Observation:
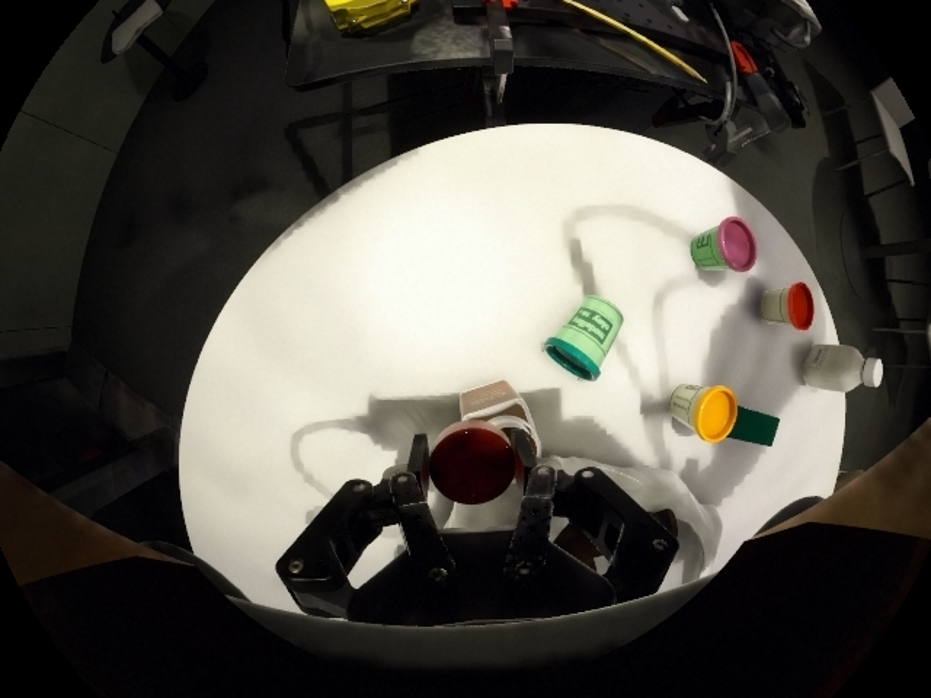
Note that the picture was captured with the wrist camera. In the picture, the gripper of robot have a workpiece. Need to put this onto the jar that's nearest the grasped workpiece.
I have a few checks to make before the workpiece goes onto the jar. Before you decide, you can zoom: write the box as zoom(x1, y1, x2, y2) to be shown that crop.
zoom(330, 320, 580, 570)
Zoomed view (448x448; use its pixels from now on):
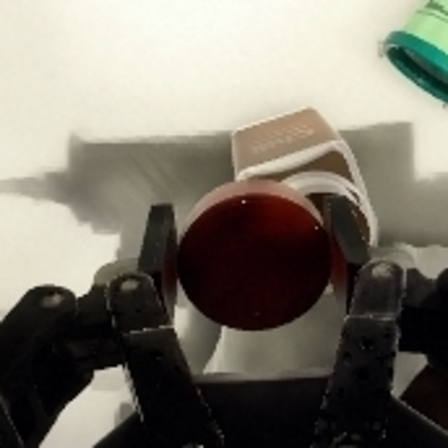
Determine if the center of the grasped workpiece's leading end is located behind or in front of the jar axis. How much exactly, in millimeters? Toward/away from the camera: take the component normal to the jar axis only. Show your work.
Leading end at (253, 246), jar at (319, 241)
Gap along the axis ≈ 4.3 mm
Pushed straight on, it lands at (252, 241)
Its miss has a component of 17.0 px toward the viewer
Scale that way ≈ 2.94 px/mm
Offset = 17.0 / 2.94 = 5.8 mm
So: 5.8 mm in front
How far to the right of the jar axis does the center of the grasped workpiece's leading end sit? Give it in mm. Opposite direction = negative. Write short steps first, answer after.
Leading end at (253, 246), jar at (319, 241)
Gap along the axis ≈ 4.3 mm
Pushed straight on, it lands at (252, 241)
Its miss has a component of 64.3 px to the left
Scale that way ≈ 3.24 px/mm
Offset = 64.3 / 3.24 = 19.8 mm
So: -19.8
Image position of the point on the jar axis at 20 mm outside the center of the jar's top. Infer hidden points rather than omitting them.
(329, 267)
